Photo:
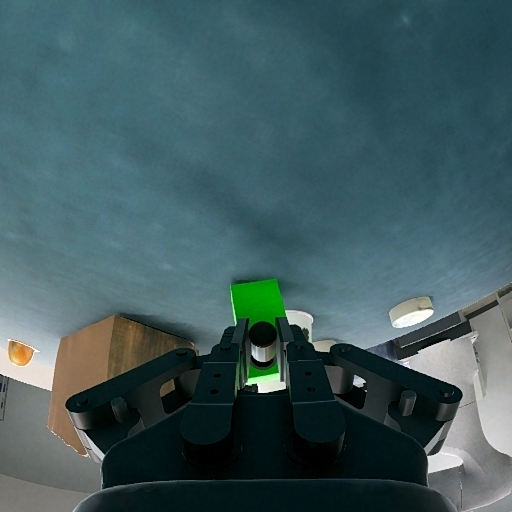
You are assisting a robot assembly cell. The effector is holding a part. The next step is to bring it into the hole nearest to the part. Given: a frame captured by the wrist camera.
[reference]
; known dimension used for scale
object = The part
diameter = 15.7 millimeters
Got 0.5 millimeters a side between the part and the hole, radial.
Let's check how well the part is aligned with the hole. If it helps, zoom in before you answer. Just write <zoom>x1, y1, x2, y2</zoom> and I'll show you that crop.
<zoom>200, 300, 300, 400</zoom>
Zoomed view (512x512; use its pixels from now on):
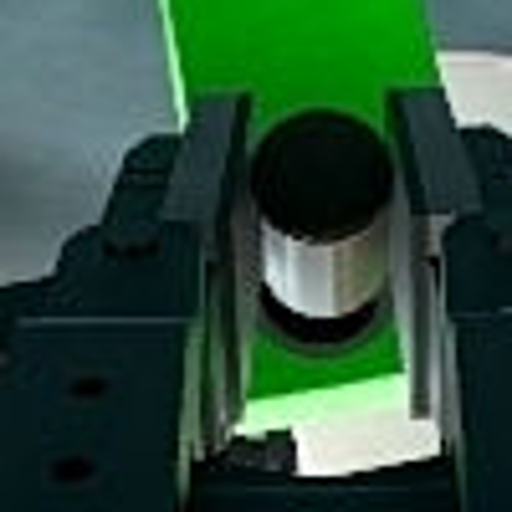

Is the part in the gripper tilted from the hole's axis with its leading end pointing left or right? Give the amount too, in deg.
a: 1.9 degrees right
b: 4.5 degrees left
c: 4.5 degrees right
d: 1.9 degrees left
c

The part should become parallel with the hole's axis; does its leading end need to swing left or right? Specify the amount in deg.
left, 4.5 degrees
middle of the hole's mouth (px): [320, 283]
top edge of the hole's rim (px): [320, 223]
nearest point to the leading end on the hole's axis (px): [326, 263]
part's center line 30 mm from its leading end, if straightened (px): [344, 184]
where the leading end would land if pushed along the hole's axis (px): [318, 277]
